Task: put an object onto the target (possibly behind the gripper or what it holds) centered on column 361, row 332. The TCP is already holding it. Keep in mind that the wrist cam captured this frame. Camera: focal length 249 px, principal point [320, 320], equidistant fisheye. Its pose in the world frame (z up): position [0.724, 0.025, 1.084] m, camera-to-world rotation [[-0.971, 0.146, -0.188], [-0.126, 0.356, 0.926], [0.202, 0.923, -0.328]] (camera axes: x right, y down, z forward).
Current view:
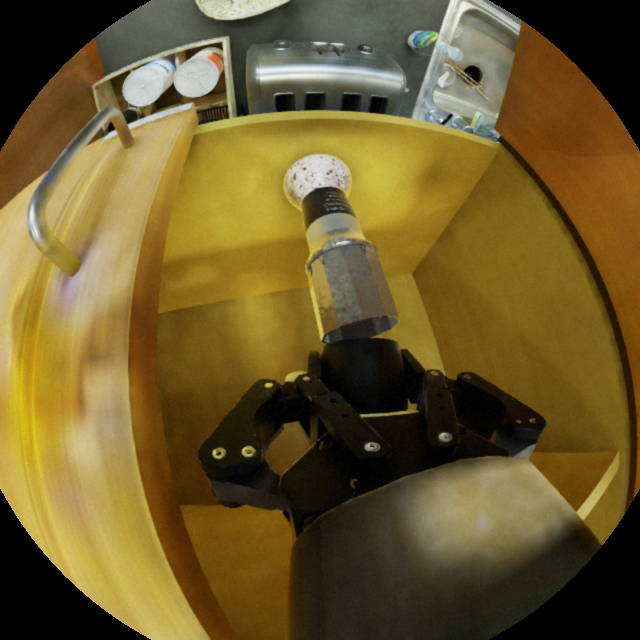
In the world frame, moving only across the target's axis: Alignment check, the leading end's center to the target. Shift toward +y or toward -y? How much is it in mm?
13.4 mm -y

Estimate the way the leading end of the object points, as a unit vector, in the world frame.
[-0.19, -0.06, -0.98]

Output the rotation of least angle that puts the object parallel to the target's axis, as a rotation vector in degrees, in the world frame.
[4, -11, 0]

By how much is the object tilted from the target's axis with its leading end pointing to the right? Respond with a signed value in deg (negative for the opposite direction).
11

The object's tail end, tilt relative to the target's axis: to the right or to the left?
Left

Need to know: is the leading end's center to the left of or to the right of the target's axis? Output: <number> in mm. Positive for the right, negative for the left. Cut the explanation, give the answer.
-2.9

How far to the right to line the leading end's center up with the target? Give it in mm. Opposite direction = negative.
2.9

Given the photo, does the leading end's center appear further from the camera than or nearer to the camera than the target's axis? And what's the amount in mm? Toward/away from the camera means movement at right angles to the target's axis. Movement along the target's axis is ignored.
Can't tell exactly from this view: probably between 8.0 mm further and 19.0 mm further. I'd look again from closer, or from another side.

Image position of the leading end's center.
[360, 346]

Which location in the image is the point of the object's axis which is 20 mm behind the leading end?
[361, 376]

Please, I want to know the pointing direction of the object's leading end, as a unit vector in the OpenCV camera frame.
[-0.01, -0.95, 0.30]

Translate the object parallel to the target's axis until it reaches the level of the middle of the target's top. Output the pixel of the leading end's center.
[358, 338]

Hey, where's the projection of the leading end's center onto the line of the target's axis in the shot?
[363, 341]
